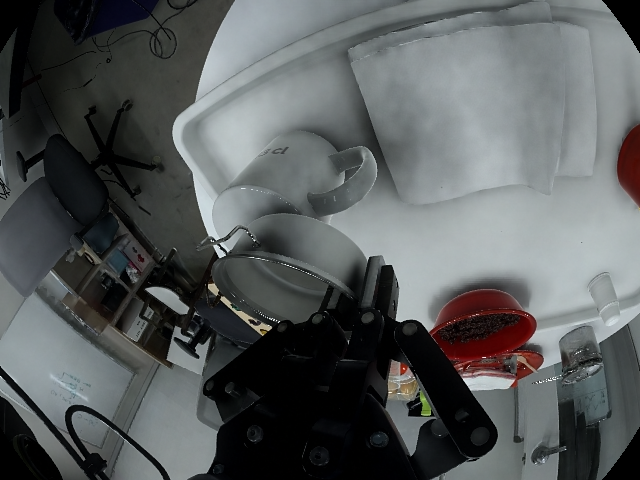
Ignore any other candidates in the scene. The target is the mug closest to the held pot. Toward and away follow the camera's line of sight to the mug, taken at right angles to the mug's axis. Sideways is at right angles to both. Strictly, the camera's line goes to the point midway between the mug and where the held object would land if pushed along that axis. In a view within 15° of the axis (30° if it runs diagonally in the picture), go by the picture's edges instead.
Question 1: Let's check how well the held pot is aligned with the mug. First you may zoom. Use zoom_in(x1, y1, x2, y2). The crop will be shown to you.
zoom_in(140, 100, 520, 480)
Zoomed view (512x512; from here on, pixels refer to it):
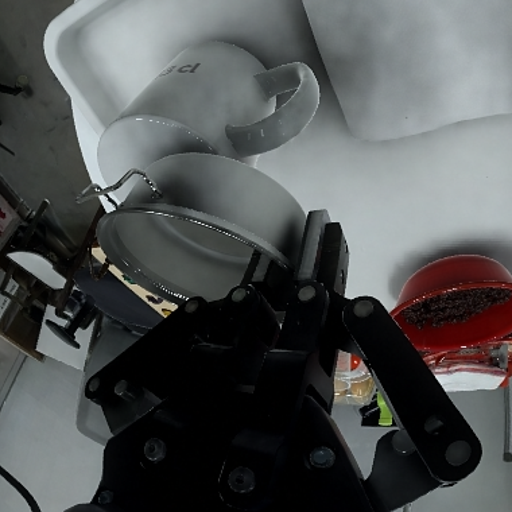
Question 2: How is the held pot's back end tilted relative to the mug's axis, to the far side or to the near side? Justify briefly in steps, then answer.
If it were straight, the held pot would be seen about 52° from end-on
It's seen about 57° from end-on
Its back end leans 57 - 52 = 5° to the far side, so its leading end points to the near side
Final answer: far side
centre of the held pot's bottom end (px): [222, 214]
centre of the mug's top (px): [163, 184]
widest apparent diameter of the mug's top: 157 px
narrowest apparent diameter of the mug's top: 100 px
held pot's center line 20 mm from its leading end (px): [210, 247]
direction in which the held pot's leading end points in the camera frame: [0.27, -0.74, 0.62]
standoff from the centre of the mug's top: 3.6 mm
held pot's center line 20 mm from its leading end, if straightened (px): [210, 245]
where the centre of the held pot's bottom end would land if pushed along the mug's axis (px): [224, 208]
